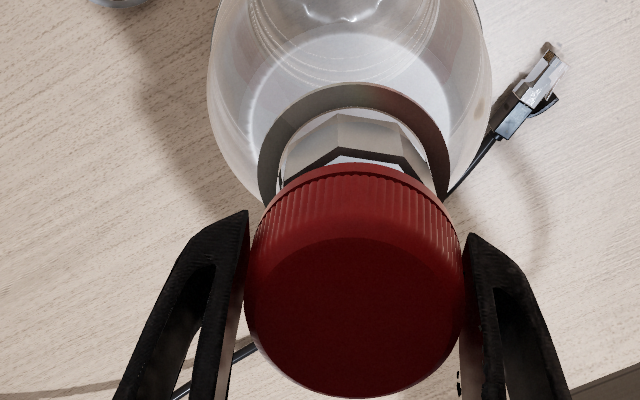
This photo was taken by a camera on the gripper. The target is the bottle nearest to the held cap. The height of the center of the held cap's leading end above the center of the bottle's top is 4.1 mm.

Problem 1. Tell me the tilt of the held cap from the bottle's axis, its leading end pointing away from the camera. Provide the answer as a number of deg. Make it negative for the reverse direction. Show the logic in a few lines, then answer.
If it were straight, the held cap would be seen about 32° from end-on
It's seen about 32° from end-on
Its back end leans 32 - 32 = 0°
Final answer: 0
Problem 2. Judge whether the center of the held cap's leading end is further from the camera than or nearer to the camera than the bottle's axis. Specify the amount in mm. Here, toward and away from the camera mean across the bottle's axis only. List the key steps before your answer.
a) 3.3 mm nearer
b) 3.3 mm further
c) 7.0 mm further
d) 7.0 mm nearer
Leading end at (355, 253), bottle at (356, 221)
Gap along the axis ≈ 4.1 mm
Pushed straight on, it lands at (355, 239)
Its miss has a component of 18.4 px further from the camera
Scale that way ≈ 5.59 px/mm
Offset = 18.4 / 5.59 = 3.3 mm
Final answer: b
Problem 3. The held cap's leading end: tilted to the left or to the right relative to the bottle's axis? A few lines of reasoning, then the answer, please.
Leading end at (355, 253)
10 mm back along its center line: (354, 291)
If it were straight, that would be at (358, 291)
The difference has a component of 3.9 px to the left
At about 7.16 px/mm, that's 3.9 / 7.16 = 0.5 mm
Its back end leans asin(0.5 / 10) = 3° that way, so its leading end points to the right
Final answer: Right
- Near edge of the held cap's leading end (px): (350, 161)
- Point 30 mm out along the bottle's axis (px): (363, 344)
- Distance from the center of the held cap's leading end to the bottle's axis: 3.3 mm
